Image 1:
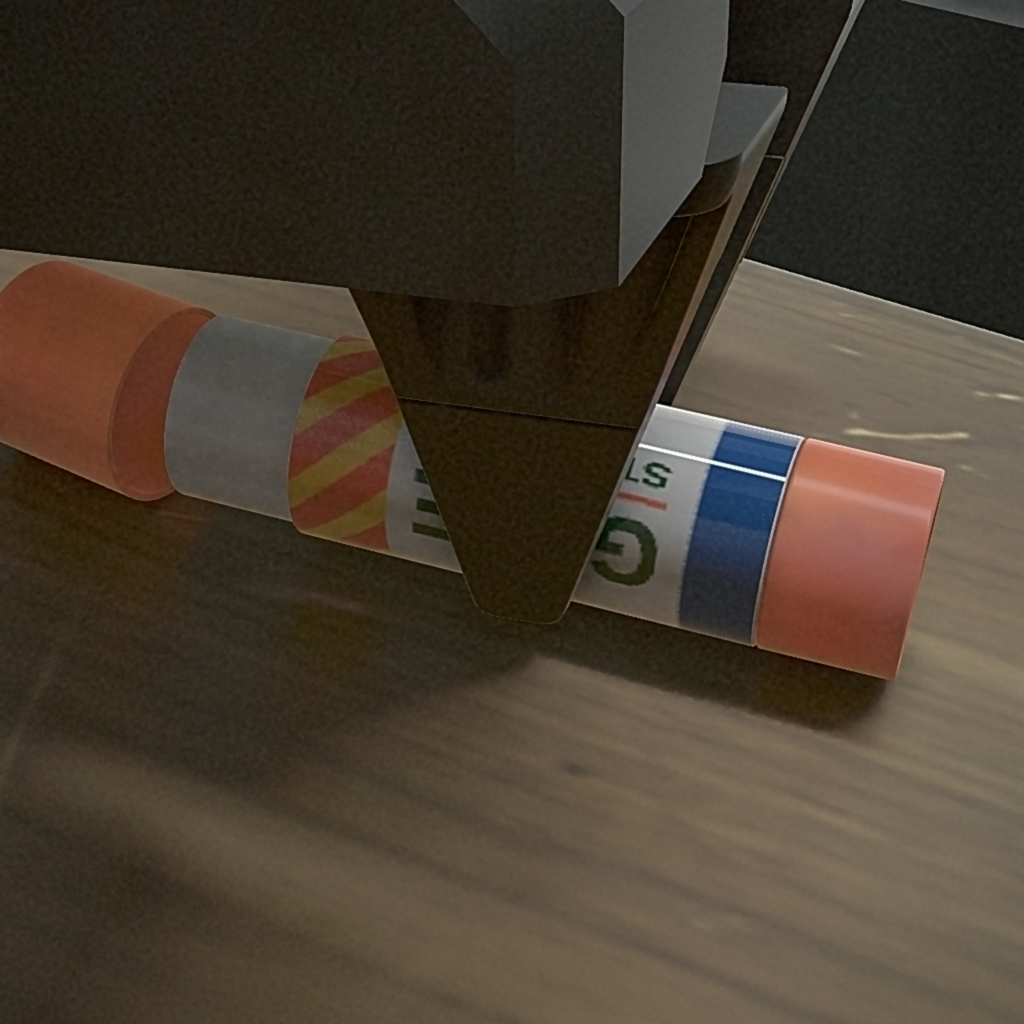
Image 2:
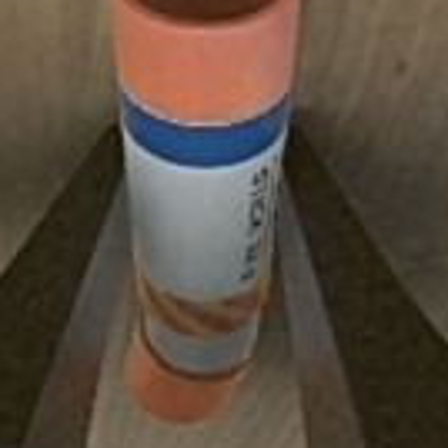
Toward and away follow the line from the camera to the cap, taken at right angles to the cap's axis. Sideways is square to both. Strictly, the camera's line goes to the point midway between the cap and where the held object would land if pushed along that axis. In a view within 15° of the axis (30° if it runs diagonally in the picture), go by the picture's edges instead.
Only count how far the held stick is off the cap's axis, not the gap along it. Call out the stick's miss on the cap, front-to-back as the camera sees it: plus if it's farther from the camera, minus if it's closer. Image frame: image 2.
-1.6 mm

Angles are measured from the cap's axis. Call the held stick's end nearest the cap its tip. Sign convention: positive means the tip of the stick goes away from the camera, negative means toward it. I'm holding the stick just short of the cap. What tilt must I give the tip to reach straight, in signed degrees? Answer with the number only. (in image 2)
-5

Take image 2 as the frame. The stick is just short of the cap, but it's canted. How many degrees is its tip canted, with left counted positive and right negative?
-11°

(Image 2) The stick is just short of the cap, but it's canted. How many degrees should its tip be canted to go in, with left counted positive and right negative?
+11°
